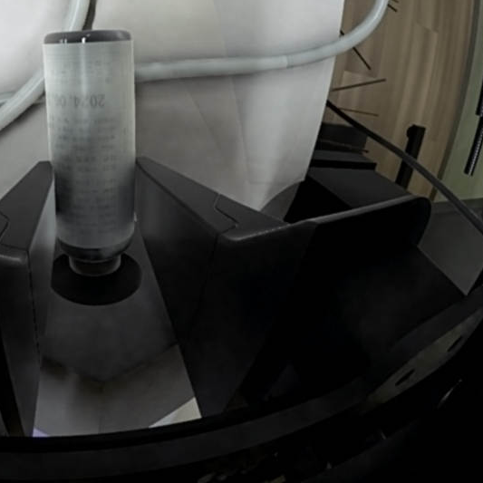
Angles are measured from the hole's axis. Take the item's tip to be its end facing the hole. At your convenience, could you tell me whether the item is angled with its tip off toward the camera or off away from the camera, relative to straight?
Toward
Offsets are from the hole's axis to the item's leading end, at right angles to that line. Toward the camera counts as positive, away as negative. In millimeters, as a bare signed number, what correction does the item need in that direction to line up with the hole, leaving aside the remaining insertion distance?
3
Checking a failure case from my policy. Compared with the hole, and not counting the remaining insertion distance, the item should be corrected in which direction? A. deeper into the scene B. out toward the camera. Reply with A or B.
B
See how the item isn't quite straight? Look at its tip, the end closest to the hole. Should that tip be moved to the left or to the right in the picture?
Left
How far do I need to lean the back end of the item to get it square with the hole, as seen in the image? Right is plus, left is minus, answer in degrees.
2°
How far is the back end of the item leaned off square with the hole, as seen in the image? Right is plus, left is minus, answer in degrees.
-2°
